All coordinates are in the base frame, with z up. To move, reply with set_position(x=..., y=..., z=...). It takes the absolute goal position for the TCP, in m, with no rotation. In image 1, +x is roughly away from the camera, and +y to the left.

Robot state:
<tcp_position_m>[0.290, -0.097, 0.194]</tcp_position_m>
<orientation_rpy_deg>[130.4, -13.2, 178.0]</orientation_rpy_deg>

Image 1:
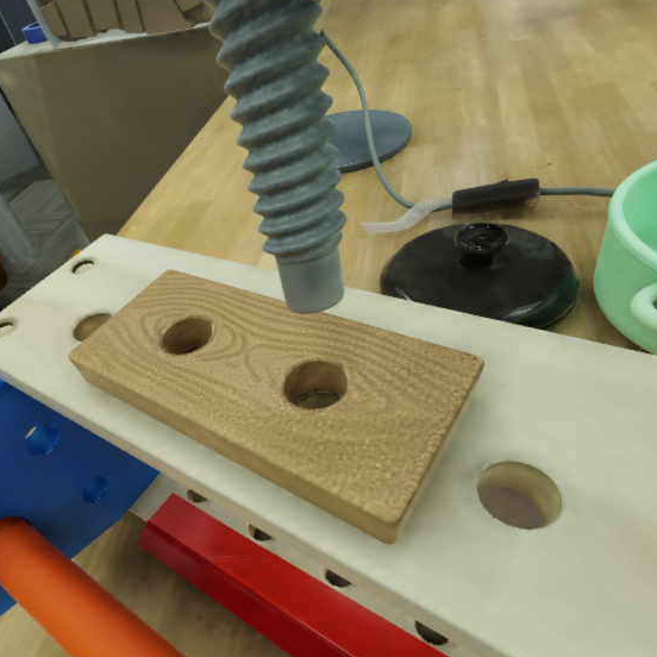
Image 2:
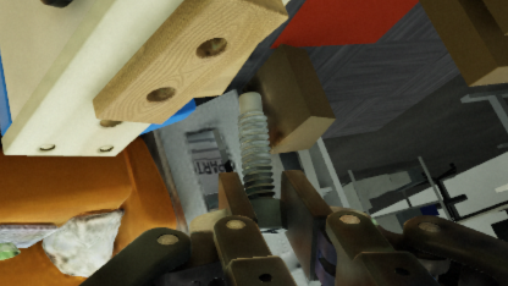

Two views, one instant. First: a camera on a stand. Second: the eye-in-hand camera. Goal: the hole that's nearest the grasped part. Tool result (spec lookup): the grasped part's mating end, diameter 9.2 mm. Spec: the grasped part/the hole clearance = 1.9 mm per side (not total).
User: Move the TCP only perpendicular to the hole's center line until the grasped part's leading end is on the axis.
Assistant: set_position(x=0.297, y=-0.096, z=0.194)
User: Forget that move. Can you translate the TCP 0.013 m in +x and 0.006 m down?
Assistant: set_position(x=0.303, y=-0.097, z=0.188)
